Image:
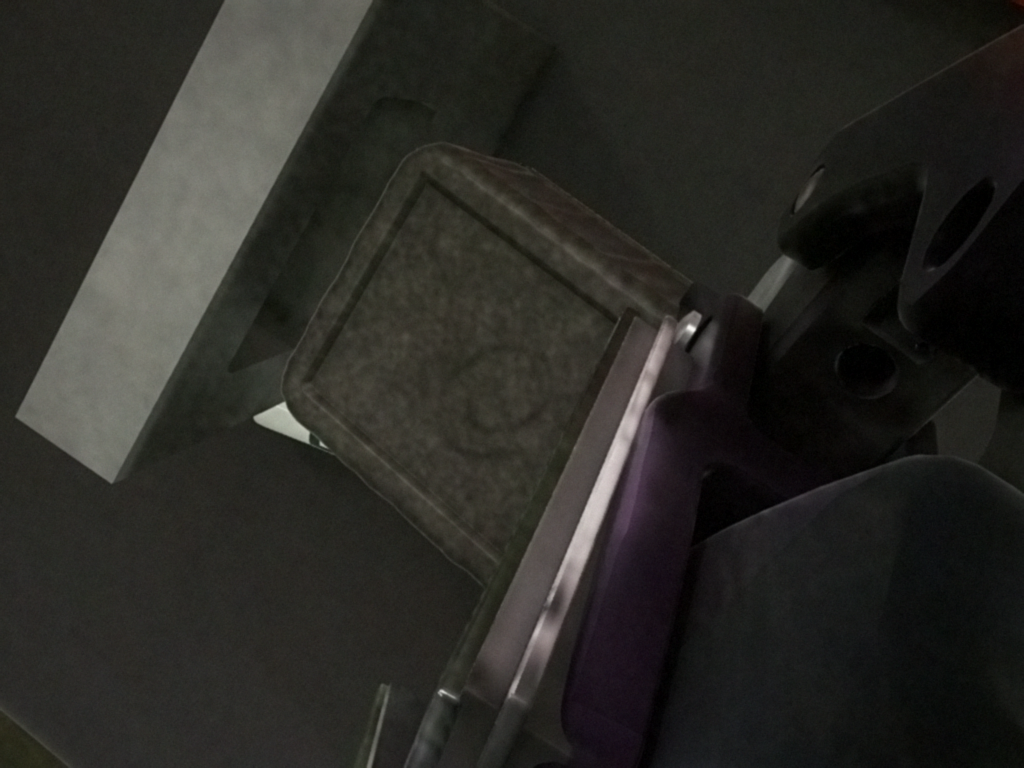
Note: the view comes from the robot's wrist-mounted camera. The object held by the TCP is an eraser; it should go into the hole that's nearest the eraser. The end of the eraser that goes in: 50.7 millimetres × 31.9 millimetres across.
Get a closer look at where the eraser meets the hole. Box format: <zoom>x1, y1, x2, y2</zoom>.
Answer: <zoom>150, 0, 780, 630</zoom>
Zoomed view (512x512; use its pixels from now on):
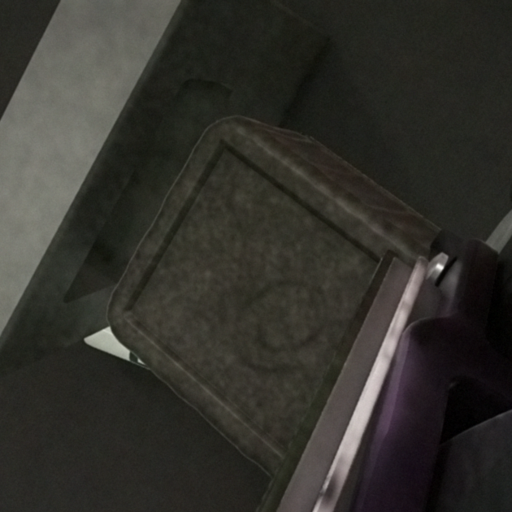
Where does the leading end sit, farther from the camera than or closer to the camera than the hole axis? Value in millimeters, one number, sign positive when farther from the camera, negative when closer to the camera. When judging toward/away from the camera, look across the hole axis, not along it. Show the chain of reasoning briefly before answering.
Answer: Leading end at (195, 219), hole at (152, 190)
Gap along the axis ≈ 15.7 mm
Pushed straight in, it lands at (132, 177)
Its miss has a component of 23.6 px closer to the camera
Scale that way ≈ 1.34 px/mm
Offset = 23.6 / 1.34 = 17.6 mm
Final answer: -17.6
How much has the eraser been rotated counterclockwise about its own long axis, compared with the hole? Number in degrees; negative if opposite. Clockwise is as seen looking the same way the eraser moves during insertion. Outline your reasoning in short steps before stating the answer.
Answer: Across its leading end, its midline runs from (144, 307) to (250, 124)
Matched to the hole, that would run from (142, 307) to (251, 125)
So it's rolled about 1° counterclockwise
Final answer: 1
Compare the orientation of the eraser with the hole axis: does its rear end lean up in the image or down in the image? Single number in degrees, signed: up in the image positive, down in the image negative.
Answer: -4
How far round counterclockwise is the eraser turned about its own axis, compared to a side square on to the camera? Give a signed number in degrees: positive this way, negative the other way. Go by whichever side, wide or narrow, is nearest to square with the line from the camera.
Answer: 16
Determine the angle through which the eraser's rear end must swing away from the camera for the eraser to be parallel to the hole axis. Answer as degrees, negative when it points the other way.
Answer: 16
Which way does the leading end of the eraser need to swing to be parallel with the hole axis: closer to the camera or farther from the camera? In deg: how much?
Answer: Closer, 16°
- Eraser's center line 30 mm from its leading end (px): (304, 305)
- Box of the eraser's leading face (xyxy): [96, 111, 286, 309]
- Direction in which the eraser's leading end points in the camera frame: [-0.73, -0.59, 0.35]
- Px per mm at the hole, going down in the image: 4.5
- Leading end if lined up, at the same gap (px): (210, 228)
